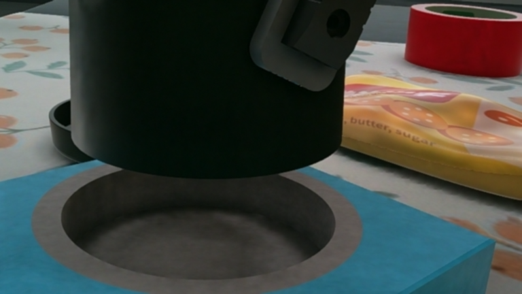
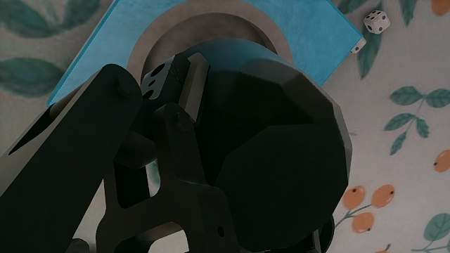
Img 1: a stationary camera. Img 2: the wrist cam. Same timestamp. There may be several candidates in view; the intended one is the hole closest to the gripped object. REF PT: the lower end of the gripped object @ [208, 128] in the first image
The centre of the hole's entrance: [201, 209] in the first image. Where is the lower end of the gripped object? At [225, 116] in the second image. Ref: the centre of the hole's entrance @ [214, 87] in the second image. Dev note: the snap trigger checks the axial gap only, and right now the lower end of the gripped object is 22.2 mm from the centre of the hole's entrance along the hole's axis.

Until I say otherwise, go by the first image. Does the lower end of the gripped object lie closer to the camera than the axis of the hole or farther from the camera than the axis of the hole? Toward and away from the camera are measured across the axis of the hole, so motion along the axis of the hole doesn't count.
Farther
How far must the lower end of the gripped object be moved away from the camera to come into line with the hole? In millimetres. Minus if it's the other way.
-7.7
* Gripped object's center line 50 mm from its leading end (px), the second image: [262, 166]
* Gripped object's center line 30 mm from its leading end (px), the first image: [210, 23]
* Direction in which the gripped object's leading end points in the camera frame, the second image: [-0.28, -0.39, 0.88]
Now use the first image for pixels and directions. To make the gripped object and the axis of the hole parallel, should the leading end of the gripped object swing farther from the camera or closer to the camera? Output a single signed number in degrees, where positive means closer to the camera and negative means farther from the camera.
0
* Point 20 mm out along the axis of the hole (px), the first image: [203, 144]
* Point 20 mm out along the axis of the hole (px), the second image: [223, 100]
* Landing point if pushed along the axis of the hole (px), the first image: [205, 198]
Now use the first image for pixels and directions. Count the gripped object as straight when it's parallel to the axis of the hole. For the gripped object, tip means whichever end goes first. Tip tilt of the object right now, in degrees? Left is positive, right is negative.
-2°
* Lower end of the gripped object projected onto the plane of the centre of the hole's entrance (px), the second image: [214, 101]
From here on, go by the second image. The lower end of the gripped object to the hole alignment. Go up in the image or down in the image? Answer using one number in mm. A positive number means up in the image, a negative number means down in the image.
7.8
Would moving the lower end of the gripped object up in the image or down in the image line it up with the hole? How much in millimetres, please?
Up, 7.8 mm
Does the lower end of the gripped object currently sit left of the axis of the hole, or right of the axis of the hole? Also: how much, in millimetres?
Right, 0.1 mm
